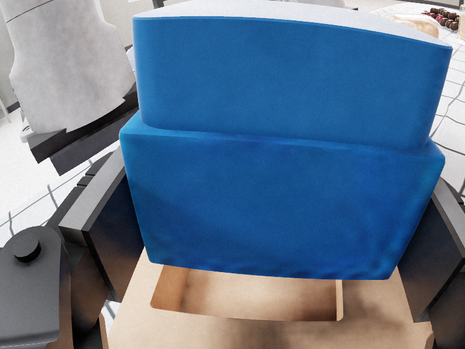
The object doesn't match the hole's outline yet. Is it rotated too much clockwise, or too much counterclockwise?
It's rotated too much counterclockwise.
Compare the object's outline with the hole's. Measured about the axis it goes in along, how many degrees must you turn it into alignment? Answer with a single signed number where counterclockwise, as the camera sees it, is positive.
-3.5 degrees
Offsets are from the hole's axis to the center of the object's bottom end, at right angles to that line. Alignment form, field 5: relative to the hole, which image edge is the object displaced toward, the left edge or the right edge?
Right edge
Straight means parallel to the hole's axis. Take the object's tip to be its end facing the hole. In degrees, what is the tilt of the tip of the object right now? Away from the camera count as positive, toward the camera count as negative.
-2.8°
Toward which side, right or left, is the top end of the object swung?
right
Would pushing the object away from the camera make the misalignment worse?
No
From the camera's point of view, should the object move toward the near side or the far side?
Toward the far side.
